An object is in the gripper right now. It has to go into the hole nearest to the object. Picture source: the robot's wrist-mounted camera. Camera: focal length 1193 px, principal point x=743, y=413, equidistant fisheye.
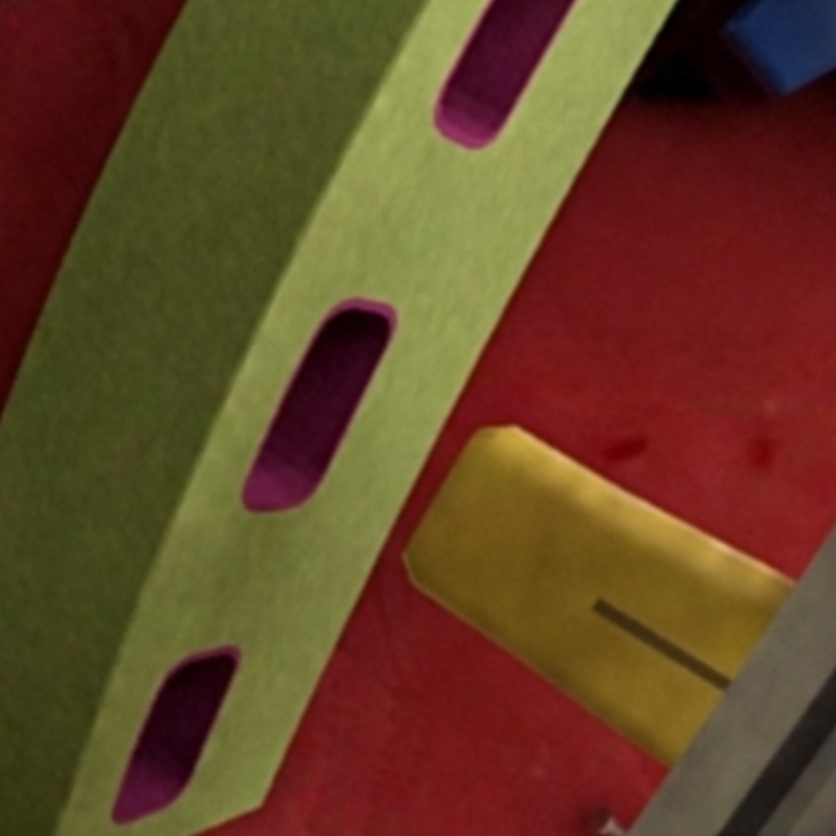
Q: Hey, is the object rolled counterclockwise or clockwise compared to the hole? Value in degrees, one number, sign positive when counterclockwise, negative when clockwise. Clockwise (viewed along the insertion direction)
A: -6
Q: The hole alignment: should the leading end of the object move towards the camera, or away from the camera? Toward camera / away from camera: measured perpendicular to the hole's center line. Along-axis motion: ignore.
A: Towards
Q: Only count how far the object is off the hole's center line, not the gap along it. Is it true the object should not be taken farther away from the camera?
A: Yes
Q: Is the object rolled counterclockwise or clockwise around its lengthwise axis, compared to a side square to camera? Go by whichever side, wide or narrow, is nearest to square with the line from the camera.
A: Counterclockwise
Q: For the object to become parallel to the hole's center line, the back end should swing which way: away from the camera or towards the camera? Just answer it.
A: Towards
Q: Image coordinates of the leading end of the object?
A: x=445, y=492
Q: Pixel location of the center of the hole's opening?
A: x=319, y=408
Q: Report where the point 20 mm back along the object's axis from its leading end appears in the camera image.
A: x=559, y=566
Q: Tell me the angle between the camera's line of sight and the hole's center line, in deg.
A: 60
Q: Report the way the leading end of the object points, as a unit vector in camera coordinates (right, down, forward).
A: [-0.85, -0.53, 0.02]
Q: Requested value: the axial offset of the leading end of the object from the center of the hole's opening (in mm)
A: 24
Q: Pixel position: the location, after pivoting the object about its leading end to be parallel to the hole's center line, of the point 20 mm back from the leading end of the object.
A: x=554, y=565
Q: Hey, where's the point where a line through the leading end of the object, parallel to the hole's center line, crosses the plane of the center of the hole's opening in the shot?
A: x=328, y=410
